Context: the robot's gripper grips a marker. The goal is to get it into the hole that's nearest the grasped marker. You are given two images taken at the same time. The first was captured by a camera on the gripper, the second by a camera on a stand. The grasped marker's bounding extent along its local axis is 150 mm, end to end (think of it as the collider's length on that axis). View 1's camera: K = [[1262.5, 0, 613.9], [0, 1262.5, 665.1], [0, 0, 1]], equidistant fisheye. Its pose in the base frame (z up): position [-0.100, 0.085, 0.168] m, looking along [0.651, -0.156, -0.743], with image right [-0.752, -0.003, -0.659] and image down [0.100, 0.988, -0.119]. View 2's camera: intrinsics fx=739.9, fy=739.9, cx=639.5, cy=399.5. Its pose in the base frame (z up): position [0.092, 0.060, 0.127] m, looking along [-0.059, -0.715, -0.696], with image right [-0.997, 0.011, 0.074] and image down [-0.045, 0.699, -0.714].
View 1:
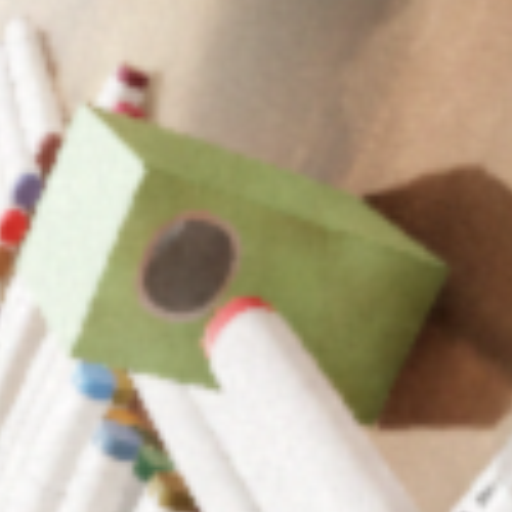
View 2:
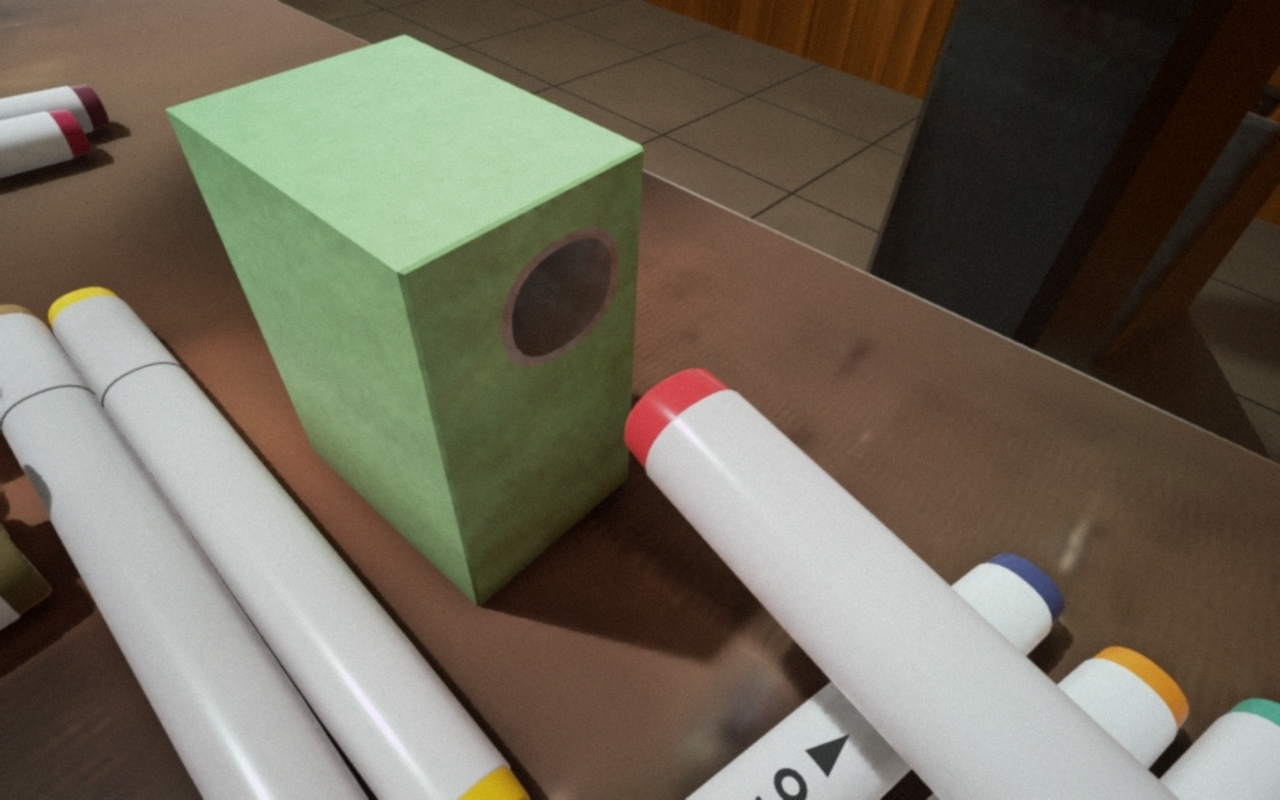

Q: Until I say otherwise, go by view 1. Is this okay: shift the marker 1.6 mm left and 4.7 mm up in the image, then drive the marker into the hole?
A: No. Tilt the marker's rear end 11° up in the image, pivoting on its leading end. Then make that move, and push it straight in.
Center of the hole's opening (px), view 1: [188, 267]
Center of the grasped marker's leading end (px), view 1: [237, 327]
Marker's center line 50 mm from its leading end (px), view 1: [351, 504]
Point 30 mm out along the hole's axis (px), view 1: [240, 327]
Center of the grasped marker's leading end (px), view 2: [664, 405]
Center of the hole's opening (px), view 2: [564, 298]
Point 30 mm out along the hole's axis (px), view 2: [736, 406]
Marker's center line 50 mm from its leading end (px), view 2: [985, 728]
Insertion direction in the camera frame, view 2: [-0.75, -0.50, 0.43]
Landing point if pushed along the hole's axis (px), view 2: [550, 330]
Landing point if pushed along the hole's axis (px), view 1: [200, 285]
